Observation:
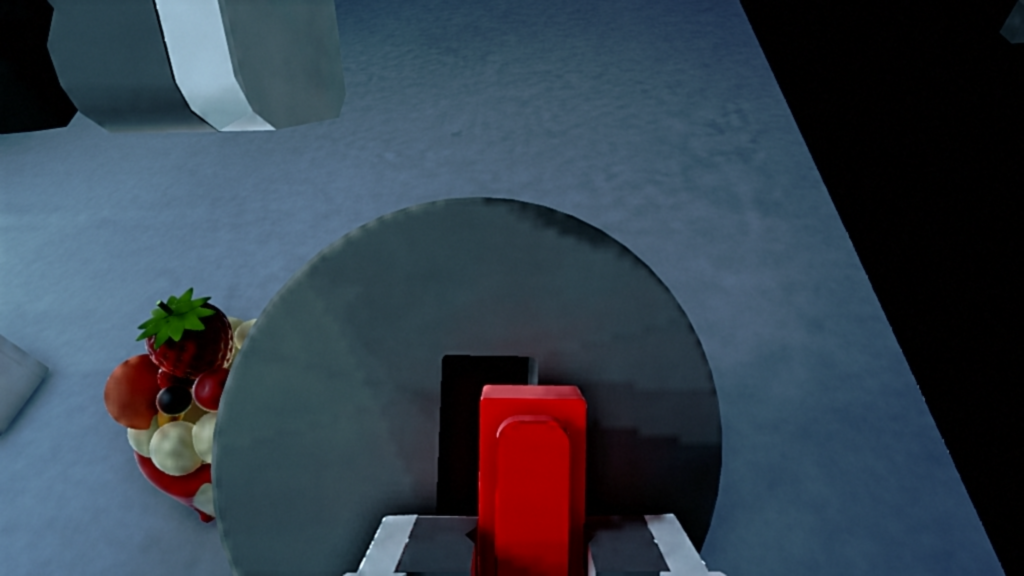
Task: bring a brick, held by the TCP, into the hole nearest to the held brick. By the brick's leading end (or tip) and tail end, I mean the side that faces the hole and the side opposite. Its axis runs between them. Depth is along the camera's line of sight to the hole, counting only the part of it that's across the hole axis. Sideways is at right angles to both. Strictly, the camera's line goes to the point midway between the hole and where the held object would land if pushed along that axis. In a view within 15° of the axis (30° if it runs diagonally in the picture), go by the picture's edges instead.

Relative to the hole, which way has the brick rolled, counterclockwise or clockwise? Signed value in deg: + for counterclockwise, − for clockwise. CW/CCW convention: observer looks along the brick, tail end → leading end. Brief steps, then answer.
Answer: Across its leading end, its midline runs from (482, 478) to (577, 479)
Matched to the hole, that would run from (482, 477) to (577, 481)
So it's rolled about 1° counterclockwise
Final answer: 1
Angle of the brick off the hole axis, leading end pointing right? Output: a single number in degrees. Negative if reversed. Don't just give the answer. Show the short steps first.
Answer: Leading end at (529, 479)
10 mm back along its center line: (532, 503)
If it were straight, that would be at (543, 499)
The difference has a component of 11.9 px left
At about 6.8 px/mm, that's 11.9 / 6.8 = 1.8 mm
Its tail end leans asin(1.8 / 10) = 10° that way, so its leading end points right
Final answer: 10
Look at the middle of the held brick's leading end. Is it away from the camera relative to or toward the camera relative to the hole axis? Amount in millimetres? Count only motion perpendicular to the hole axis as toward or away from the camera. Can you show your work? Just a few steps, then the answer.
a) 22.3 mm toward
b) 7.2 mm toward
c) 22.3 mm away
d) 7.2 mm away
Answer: Leading end at (529, 479), hole at (487, 450)
Gap along the axis ≈ 2.7 mm
Pushed straight in, it lands at (526, 474)
Its miss has a component of 41.5 px away from the camera
Scale that way ≈ 5.74 px/mm
Offset = 41.5 / 5.74 = 7.2 mm
Final answer: d
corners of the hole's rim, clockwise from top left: (442, 354), (538, 356), (532, 545), (434, 549)
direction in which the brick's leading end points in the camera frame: [0.00, 0.00, 1.00]
